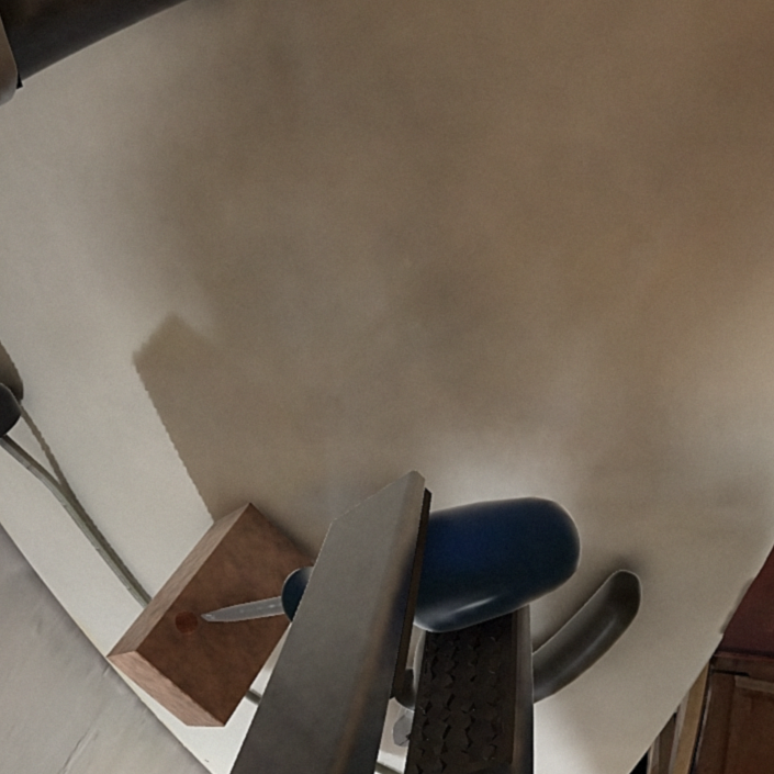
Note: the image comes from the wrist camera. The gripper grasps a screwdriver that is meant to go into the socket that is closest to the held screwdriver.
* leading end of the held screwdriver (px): (205, 618)
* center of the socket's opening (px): (186, 622)
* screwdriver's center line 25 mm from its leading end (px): (238, 612)
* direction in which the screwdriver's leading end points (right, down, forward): [-0.57, 0.39, 0.72]
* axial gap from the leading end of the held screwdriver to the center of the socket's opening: 1.1 mm
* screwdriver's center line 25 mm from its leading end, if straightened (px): (240, 607)
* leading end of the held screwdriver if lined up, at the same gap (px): (187, 621)
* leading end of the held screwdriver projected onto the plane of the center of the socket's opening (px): (203, 618)
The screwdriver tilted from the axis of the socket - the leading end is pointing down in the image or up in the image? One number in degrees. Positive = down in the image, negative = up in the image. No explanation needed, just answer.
-3
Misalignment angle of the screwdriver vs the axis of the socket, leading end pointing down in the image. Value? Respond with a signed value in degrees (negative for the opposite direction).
-3
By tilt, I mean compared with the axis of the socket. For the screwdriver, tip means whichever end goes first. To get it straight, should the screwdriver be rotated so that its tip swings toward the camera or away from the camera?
Toward the camera
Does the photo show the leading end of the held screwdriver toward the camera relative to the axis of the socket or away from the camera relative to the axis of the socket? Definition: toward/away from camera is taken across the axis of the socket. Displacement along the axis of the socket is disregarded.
away
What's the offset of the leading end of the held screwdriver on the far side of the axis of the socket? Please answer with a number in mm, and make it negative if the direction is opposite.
7.1
